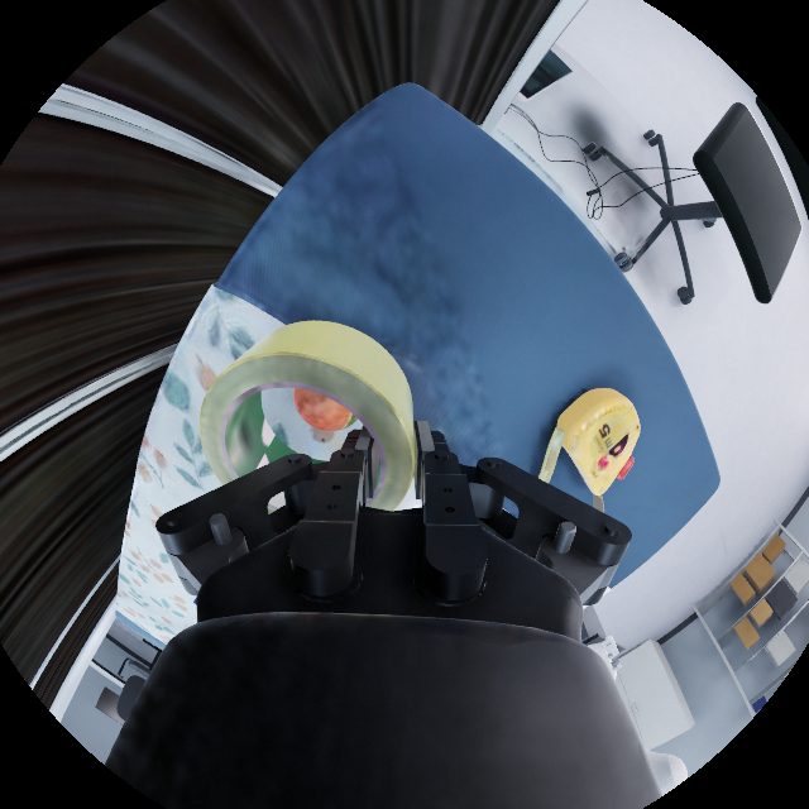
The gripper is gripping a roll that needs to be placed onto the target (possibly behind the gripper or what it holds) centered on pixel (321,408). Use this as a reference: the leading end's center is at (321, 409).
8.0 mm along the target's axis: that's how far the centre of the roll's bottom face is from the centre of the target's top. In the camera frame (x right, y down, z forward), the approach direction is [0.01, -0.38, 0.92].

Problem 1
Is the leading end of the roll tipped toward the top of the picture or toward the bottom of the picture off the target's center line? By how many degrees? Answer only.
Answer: Up, 6.5°
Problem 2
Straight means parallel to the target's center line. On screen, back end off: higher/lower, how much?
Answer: Lower, 6.5°
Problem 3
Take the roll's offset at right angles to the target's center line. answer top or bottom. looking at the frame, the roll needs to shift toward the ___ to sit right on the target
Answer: bottom
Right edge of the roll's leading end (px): (412, 410)
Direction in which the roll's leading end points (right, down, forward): [0.00, -0.48, 0.88]
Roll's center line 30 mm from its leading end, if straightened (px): (306, 434)
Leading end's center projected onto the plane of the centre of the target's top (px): (324, 404)
